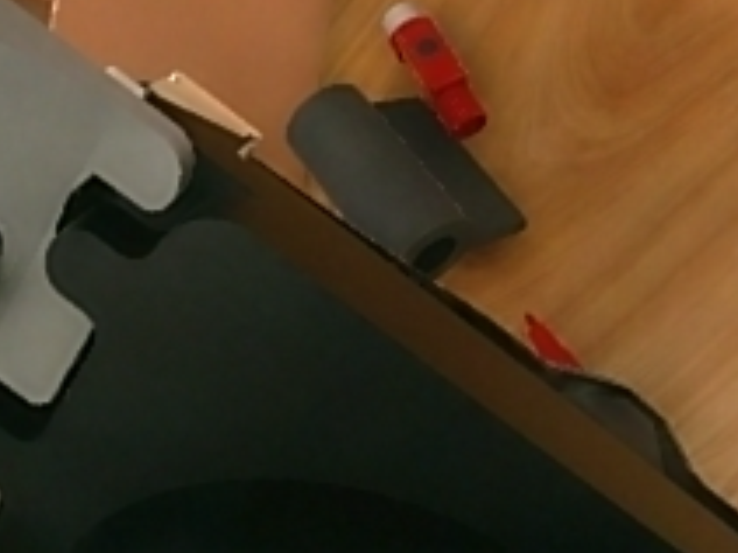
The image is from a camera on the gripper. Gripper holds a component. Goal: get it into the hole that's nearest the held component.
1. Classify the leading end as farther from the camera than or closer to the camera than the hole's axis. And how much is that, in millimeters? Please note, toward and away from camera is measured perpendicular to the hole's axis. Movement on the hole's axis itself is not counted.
farther, 1.8 mm

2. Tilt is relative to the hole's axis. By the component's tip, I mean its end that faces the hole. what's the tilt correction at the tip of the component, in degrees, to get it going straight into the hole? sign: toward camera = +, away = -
+15°
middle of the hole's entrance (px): (434,255)
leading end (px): (526,313)
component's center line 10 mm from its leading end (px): (547,346)
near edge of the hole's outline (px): (426,246)

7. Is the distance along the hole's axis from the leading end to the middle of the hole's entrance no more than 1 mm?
no
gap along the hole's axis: 23.7 mm
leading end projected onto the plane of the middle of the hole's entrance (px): (463,236)
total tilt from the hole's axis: 16°
